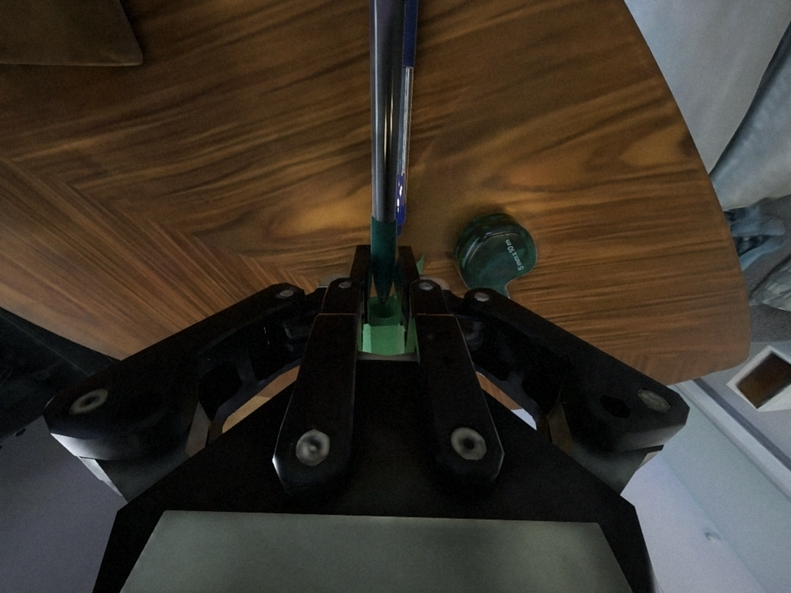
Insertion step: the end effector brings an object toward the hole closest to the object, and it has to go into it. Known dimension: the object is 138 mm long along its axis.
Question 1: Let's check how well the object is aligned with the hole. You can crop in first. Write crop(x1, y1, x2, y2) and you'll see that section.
crop(330, 220, 440, 330)
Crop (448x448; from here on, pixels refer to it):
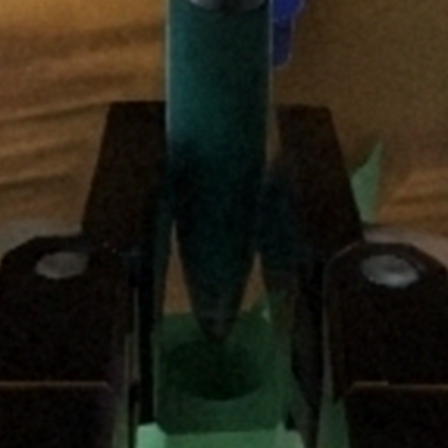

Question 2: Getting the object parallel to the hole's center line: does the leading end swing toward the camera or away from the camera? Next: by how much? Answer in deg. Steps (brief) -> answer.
Leading end at (214, 337)
30 mm back along its center line: (219, 159)
If it were straight, that would be at (215, 140)
The difference has a component of 16.5 px toward the camera
At about 4.51 px/mm, that's 16.5 / 4.51 = 3.7 mm
Its tail end leans asin(3.7 / 30) = 7° that way, so its leading end points away from the camera
=> Toward, 7 degrees

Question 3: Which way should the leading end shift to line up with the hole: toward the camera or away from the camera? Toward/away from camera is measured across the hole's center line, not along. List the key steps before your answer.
Leading end at (214, 337), hole at (213, 368)
Gap along the axis ≈ 1.4 mm
Pushed straight in, it lands at (214, 345)
Its miss has a component of 23.1 px away from the camera
Scale that way ≈ 5.0 px/mm
Offset = 23.1 / 5.0 = 4.6 mm
=> Toward

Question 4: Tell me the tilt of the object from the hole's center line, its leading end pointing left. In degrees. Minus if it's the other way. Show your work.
Leading end at (214, 337)
30 mm back along its center line: (219, 159)
If it were straight, that would be at (215, 140)
The difference has a component of 3.4 px right
At about 8.64 px/mm, that's 3.4 / 8.64 = 0.4 mm
Its tail end leans asin(0.4 / 30) = 1° that way, so its leading end points left
=> 1
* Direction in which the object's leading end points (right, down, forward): [-0.05, 0.69, 0.72]
